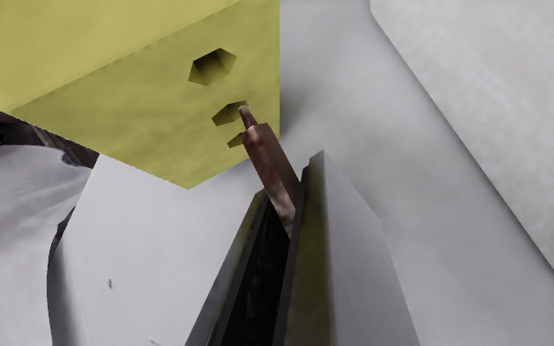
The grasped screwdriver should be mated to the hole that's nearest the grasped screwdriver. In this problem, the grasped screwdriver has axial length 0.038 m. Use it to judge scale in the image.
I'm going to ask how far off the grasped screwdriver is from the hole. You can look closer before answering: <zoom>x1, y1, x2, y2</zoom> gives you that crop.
<zoom>140, 20, 360, 240</zoom>
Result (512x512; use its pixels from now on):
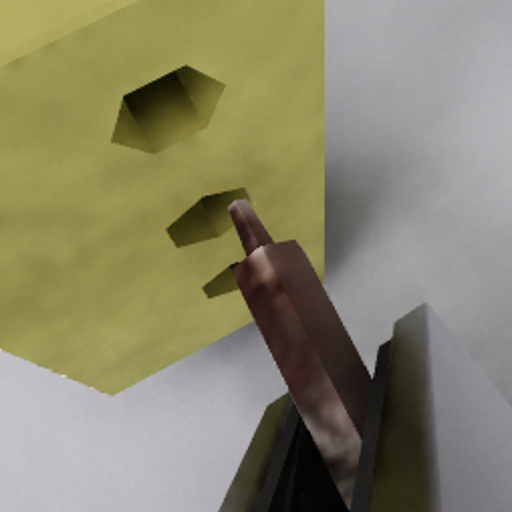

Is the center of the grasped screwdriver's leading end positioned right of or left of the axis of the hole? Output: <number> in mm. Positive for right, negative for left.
3

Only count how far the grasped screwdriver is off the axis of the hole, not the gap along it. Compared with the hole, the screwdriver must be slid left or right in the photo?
Left

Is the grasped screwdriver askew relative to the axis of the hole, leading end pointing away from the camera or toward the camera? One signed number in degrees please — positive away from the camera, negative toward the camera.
5

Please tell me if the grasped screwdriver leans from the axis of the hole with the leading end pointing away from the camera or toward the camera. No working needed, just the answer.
Away

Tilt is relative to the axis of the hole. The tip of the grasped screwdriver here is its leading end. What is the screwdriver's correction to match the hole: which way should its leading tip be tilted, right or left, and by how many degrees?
Left, 2 degrees

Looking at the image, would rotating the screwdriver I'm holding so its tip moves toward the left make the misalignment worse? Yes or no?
No

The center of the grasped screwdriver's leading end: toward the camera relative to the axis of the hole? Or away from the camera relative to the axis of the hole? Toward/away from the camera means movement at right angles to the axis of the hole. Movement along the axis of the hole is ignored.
Toward

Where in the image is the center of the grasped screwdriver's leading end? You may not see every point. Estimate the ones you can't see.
(237, 205)

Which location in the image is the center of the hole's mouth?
(212, 218)

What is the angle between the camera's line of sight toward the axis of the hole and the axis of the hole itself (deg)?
66

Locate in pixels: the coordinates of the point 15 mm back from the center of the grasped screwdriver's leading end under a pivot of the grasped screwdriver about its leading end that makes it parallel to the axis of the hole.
(307, 330)

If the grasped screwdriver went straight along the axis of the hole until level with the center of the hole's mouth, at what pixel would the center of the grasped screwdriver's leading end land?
(229, 190)
